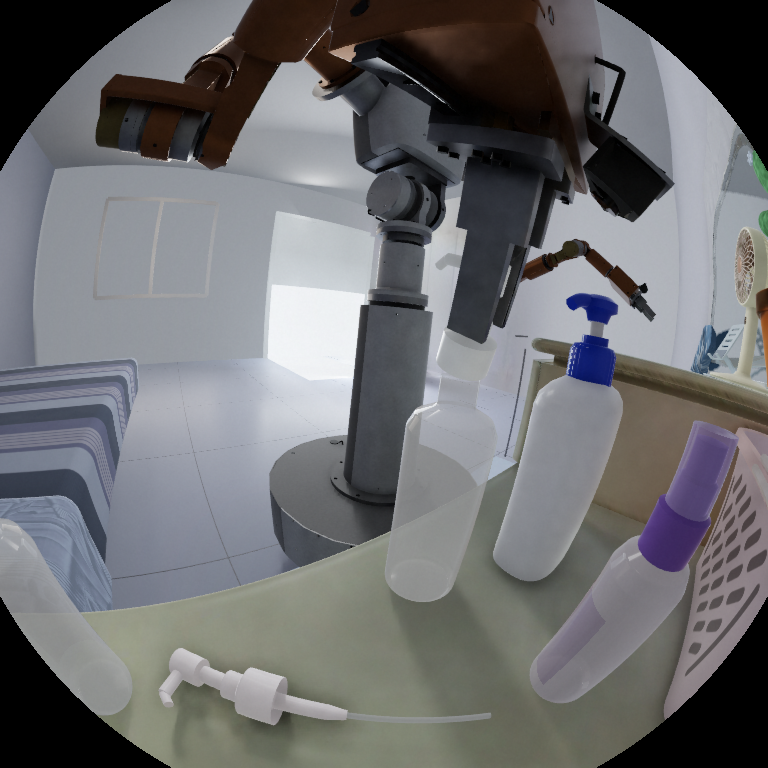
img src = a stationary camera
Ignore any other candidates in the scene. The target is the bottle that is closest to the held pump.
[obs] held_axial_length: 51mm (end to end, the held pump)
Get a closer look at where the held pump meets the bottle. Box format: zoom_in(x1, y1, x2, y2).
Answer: zoom_in(410, 320, 520, 430)
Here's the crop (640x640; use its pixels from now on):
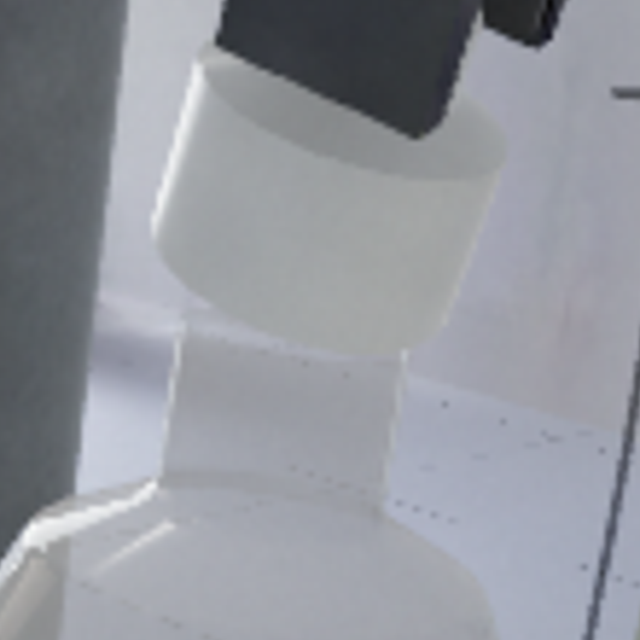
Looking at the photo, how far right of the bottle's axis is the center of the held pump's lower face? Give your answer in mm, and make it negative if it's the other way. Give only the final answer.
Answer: -0.3
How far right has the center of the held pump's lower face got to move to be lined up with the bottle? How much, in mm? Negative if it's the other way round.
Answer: 0.3
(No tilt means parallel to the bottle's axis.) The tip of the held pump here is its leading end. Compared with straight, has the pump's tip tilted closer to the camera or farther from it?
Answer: Farther from the camera.
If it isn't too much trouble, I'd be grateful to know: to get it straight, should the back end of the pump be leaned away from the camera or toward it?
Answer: Away
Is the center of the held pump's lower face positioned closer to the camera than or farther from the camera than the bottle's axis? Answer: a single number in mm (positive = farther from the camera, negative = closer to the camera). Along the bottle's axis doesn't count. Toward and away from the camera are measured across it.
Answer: 0.6
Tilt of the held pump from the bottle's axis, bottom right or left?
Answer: left
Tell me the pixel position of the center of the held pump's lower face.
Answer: (301, 268)
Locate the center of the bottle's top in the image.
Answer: (269, 494)
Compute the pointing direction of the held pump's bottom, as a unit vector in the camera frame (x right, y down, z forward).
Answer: [-0.13, 0.83, 0.54]
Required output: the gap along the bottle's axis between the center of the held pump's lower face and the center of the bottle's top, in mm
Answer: 18.6
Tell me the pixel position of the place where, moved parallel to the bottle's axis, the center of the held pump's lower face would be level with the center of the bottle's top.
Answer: (266, 491)
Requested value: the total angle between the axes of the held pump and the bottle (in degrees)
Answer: 20
